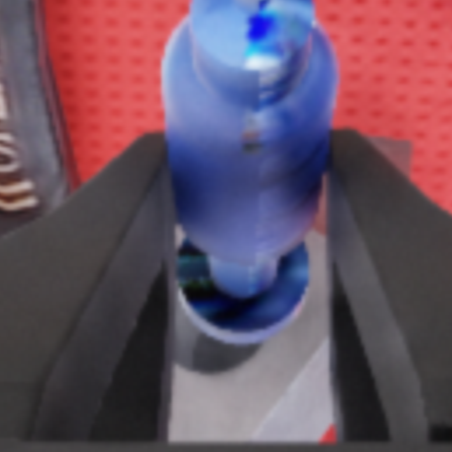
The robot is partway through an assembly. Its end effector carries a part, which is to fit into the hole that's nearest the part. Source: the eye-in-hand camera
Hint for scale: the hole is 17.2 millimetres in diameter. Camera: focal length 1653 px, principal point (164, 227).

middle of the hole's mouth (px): (212, 314)
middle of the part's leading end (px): (242, 283)
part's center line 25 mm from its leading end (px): (244, 225)
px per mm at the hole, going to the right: 7.0
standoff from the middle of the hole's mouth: 18.5 mm
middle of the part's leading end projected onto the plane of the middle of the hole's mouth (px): (270, 325)
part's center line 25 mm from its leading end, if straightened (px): (196, 216)

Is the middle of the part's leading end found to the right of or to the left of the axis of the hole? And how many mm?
8.3 mm right

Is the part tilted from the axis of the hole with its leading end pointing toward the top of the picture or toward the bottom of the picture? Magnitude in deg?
3.2° up

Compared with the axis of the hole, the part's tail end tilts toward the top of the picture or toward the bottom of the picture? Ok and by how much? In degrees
3.2° down

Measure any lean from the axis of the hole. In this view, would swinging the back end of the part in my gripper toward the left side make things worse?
No

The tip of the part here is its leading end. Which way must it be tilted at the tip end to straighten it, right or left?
right

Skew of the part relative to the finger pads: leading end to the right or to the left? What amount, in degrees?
1.9° left

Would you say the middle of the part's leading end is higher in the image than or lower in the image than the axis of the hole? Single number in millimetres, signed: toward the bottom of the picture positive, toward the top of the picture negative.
2.3

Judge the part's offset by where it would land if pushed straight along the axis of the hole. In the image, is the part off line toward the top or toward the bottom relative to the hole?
Toward the bottom
